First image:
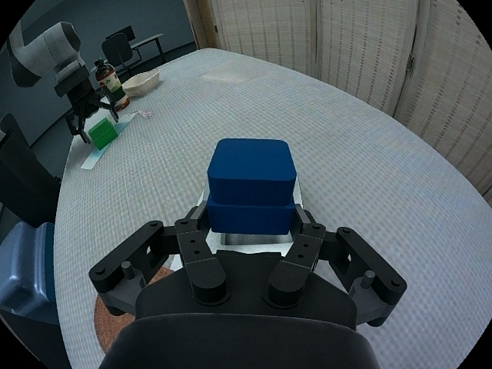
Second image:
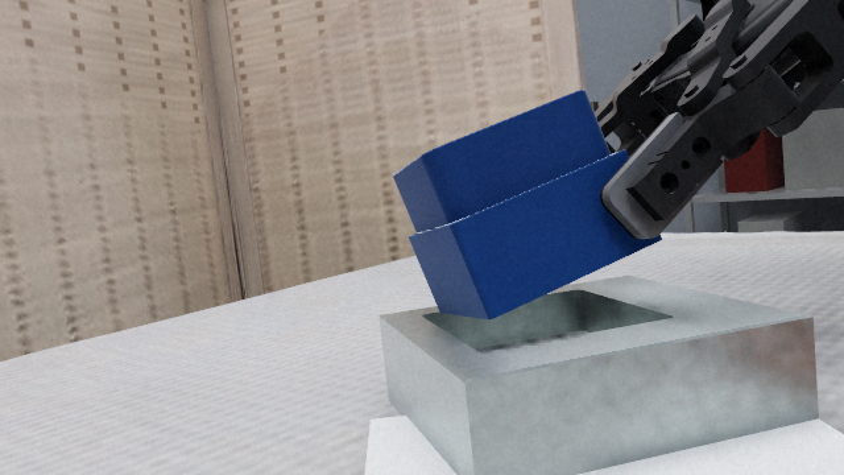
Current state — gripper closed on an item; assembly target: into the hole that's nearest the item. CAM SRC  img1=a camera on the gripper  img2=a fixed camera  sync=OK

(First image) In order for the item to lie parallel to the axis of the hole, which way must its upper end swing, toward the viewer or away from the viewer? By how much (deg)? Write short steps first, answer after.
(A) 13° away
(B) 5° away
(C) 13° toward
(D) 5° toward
Leading end at (250,206)
50 mm back along its center line: (252,160)
If it were straight, that would be at (242,171)
The difference has a component of 11.4 px away from the viewer
At about 0.99 px/mm, that's 11.4 / 0.99 = 11.5 mm
Its upper end leans asin(11.5 / 50) = 13° that way, so its leading end points toward the viewer
=> C

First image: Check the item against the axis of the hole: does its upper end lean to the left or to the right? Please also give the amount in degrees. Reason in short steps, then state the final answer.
Leading end at (250,206)
50 mm back along its center line: (252,160)
If it were straight, that would be at (242,171)
The difference has a component of 12.4 px to the right
At about 1.35 px/mm, that's 12.4 / 1.35 = 9.2 mm
Its upper end leans asin(9.2 / 50) = 11° that way, so its leading end points to the left
=> Right, 11°
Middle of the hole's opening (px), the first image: (256,211)
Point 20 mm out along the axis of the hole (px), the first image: (254,201)
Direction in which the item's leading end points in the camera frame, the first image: [-0.01, 0.78, 0.62]
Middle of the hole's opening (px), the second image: (536,316)
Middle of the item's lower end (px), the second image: (542,278)
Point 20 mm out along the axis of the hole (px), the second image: (531,260)
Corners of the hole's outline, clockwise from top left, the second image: (419,315), (579,289), (676,317), (479,352)
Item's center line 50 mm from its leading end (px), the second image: (487,146)
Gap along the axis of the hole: 13.7 mm
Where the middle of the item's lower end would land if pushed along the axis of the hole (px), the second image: (545,317)
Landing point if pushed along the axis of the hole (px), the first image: (252,213)

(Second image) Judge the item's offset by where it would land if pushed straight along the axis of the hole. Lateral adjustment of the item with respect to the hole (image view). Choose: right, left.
Left

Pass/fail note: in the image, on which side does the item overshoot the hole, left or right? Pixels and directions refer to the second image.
Right
